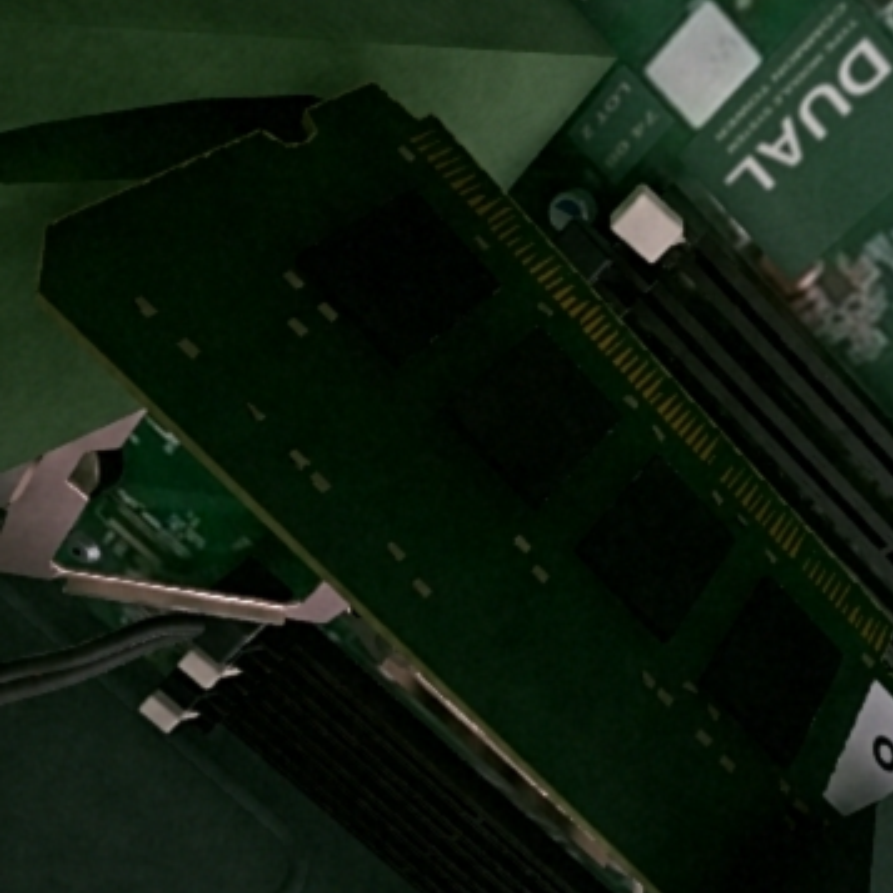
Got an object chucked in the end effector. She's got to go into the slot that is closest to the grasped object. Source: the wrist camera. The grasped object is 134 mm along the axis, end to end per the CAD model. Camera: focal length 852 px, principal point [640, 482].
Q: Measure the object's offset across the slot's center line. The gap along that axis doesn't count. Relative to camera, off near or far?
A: Near
